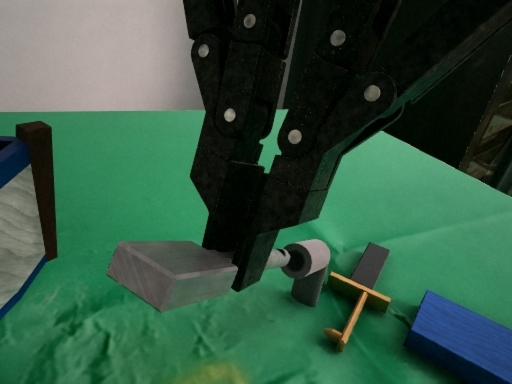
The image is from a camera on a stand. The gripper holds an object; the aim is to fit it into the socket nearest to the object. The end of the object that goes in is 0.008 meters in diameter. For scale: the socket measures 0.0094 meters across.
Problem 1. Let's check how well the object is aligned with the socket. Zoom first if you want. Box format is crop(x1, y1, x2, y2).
crop(240, 190, 340, 290)
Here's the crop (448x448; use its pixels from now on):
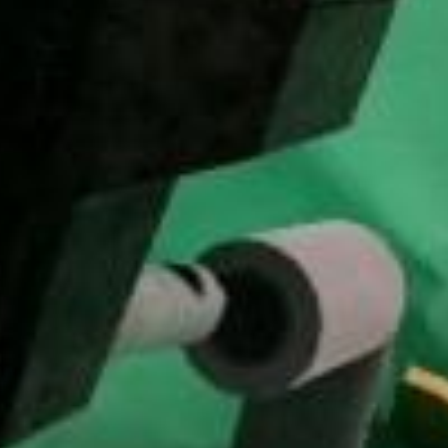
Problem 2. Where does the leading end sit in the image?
(211, 298)
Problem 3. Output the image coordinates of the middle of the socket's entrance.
(246, 318)
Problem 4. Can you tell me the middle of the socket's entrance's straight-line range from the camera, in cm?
19.0 cm
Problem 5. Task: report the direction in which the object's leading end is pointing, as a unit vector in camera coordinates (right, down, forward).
[0.42, 0.11, 0.90]
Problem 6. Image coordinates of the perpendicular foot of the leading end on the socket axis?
(195, 334)
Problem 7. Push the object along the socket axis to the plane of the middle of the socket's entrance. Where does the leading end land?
(260, 285)
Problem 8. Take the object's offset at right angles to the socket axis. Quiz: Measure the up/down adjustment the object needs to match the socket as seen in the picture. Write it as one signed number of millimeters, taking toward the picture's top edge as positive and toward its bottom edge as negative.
-3 mm
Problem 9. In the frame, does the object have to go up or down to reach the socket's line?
It has to go down in the frame.
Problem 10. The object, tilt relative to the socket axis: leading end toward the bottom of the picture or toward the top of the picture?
down
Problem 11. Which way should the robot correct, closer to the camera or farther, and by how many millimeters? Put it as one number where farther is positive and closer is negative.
+3 mm
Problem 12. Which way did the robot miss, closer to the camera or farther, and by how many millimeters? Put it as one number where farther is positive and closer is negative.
-3 mm
